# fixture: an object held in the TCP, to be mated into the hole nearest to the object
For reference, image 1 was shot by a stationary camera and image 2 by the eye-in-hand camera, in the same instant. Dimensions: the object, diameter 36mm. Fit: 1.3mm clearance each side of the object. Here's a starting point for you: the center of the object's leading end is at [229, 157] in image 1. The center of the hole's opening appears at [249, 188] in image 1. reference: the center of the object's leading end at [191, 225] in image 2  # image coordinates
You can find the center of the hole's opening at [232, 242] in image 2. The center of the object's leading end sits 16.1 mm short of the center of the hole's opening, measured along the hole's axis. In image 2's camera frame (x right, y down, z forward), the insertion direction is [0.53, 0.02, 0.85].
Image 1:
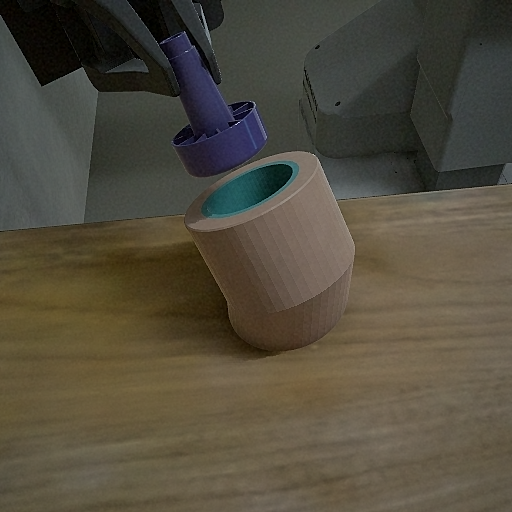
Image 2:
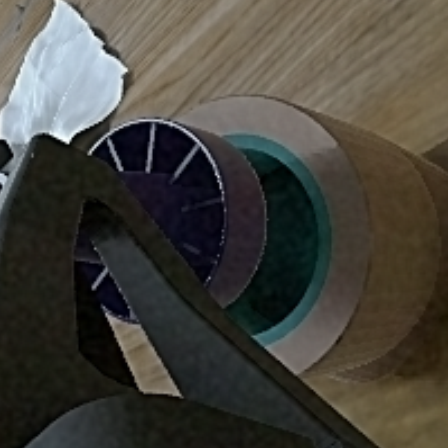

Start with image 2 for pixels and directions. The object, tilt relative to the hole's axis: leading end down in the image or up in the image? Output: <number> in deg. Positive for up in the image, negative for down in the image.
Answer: -1
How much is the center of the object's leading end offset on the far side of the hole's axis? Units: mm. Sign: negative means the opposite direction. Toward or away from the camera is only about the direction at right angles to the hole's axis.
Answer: 0
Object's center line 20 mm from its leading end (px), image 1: [207, 112]
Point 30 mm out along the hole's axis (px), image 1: [217, 123]
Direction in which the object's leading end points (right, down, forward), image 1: [0.40, 0.80, 0.44]
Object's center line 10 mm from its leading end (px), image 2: [159, 222]
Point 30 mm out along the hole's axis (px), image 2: [144, 237]
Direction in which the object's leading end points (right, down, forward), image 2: [0.54, 0.03, 0.84]
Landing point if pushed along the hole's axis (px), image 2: [235, 228]
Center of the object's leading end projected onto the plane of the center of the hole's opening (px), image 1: [246, 191]
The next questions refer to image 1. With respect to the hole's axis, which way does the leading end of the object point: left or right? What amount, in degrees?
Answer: 1° left
